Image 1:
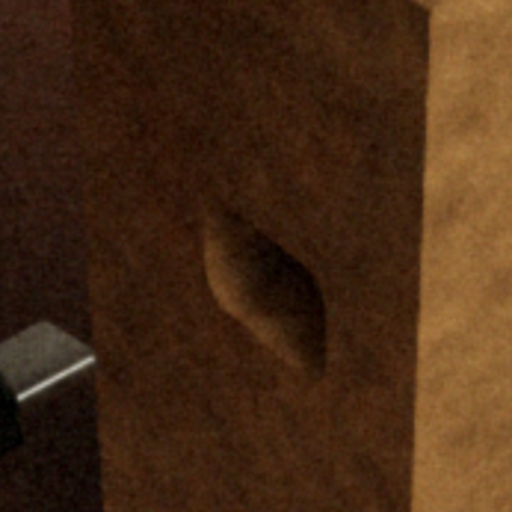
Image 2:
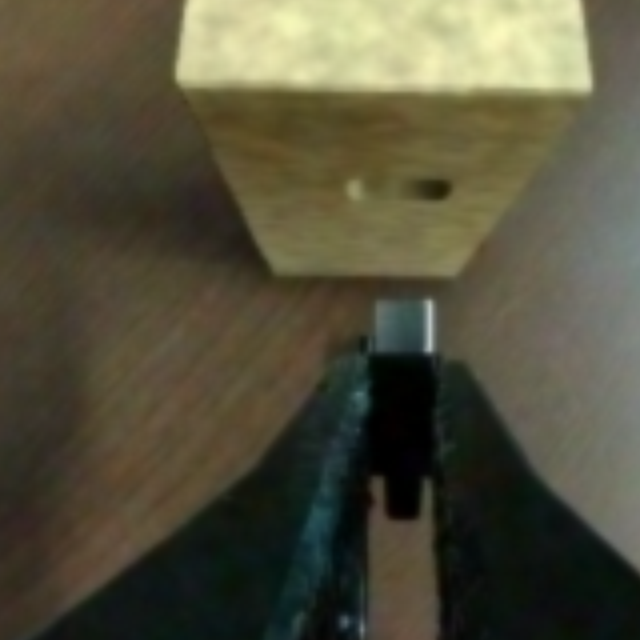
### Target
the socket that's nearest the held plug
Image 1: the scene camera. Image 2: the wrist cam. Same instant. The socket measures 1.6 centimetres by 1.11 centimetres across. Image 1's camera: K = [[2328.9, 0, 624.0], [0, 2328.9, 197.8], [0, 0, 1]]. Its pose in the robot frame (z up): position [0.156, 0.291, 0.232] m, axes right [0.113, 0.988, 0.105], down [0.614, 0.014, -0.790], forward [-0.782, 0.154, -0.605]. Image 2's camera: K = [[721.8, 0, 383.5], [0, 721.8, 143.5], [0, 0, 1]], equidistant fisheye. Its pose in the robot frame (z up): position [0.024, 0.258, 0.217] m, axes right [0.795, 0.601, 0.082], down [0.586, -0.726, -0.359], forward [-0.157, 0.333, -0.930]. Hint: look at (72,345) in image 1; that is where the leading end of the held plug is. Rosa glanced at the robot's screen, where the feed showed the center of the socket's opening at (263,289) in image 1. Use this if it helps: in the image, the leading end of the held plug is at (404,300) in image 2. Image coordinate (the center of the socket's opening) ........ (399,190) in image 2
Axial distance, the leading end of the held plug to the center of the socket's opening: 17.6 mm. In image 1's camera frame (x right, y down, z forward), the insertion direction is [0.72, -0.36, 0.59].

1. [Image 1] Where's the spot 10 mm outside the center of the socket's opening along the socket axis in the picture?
(157,338)
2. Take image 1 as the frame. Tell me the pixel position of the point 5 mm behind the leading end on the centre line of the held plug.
(13,377)
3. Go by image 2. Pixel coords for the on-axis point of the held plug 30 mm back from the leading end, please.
(403,507)
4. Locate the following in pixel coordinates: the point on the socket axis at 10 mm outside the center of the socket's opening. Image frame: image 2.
(399,254)
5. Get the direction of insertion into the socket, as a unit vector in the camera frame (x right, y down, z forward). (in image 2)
[0.00, -0.93, 0.36]
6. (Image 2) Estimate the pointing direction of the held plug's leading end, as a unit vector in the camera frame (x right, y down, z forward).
[0.01, -0.96, 0.27]
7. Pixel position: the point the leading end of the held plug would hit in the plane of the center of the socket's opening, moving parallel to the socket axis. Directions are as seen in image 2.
(403,183)
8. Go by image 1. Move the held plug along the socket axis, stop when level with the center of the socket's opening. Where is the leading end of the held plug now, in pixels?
(266,256)
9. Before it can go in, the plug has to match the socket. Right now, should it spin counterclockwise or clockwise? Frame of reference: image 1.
clockwise
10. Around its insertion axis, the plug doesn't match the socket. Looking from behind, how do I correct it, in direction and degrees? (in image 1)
Clockwise by 15°
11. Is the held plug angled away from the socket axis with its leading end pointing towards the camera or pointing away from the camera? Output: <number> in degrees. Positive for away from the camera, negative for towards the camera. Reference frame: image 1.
-4
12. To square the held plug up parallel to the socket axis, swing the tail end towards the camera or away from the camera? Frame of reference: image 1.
Towards
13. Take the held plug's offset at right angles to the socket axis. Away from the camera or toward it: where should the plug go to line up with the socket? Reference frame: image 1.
Away from it
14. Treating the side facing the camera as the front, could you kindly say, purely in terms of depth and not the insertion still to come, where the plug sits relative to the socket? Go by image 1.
In front of it
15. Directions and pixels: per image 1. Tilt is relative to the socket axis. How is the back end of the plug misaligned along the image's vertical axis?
Tilted down
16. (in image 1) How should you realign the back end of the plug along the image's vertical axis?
Tilt it up
